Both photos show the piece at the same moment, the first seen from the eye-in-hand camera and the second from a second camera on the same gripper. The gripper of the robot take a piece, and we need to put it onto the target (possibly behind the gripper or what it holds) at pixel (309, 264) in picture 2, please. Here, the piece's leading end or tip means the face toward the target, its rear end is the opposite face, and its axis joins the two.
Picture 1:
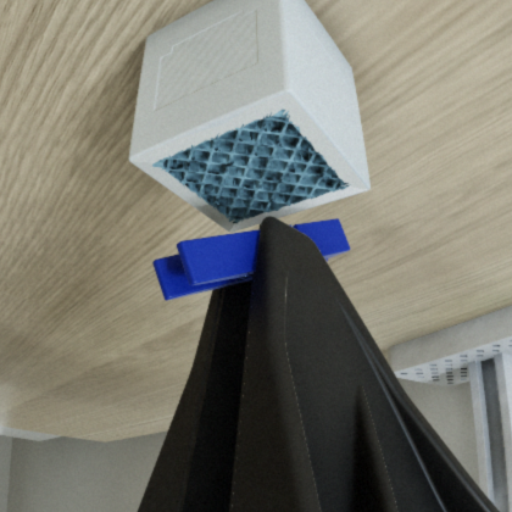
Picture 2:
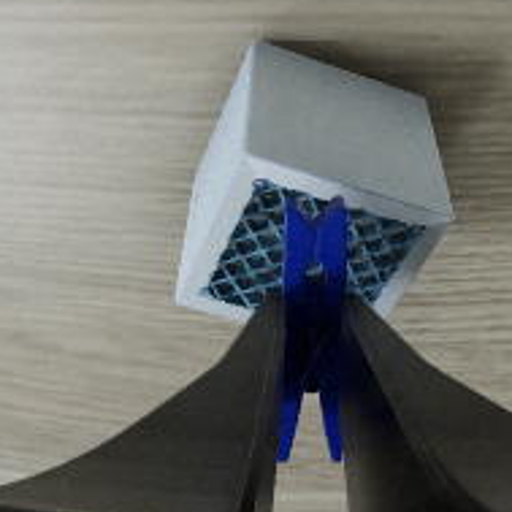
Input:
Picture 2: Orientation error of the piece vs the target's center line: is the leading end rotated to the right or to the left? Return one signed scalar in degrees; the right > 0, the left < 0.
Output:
-1

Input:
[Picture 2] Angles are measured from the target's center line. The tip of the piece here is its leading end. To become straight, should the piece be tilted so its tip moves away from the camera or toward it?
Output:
It should be tilted so its tip moves toward the camera.

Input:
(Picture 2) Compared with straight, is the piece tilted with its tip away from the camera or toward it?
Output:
It's tilted with its tip away from the camera.
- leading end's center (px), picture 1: (256, 235)
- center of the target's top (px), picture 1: (254, 174)
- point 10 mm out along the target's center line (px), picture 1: (255, 214)
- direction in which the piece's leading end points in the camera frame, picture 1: [-0.33, -0.93, 0.17]
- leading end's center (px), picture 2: (309, 325)
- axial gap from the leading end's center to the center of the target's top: 15 mm
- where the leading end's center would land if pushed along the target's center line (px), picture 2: (309, 263)
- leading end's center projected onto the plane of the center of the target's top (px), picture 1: (255, 174)
